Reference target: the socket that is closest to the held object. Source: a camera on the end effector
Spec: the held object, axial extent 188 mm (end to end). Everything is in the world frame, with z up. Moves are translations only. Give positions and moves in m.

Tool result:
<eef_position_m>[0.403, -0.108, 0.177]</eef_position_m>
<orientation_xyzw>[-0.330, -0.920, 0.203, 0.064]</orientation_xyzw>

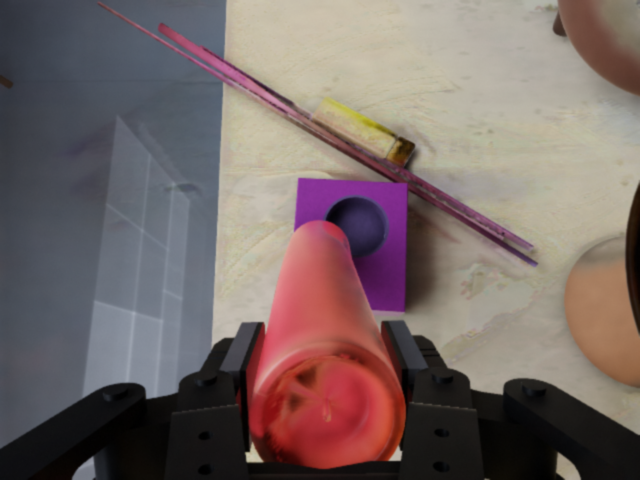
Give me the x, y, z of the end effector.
[0.403, -0.108, 0.177]
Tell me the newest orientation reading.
[-0.330, -0.920, 0.203, 0.064]
